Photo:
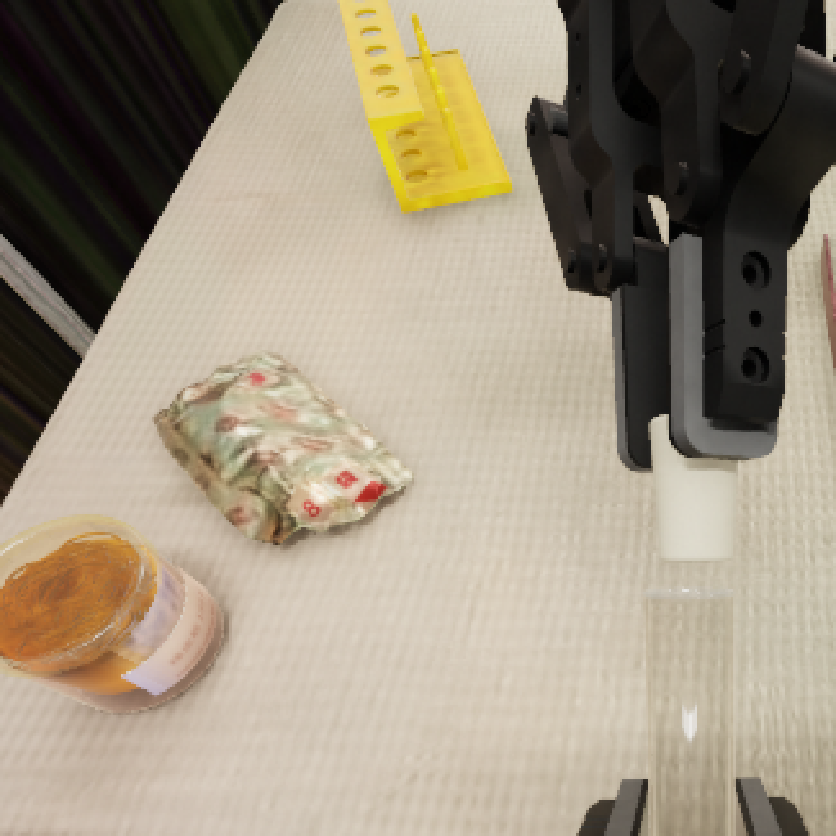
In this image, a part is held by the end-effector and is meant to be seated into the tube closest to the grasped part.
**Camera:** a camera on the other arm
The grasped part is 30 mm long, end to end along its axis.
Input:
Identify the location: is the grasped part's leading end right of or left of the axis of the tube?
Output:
Right
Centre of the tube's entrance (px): (688, 590)
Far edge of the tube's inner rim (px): (688, 588)
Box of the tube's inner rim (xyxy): [648, 588, 728, 593]
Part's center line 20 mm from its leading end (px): (695, 468)
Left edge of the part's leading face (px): (659, 562)
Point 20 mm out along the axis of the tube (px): (687, 497)
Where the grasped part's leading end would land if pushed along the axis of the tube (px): (696, 590)
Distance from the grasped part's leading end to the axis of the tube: 2 mm
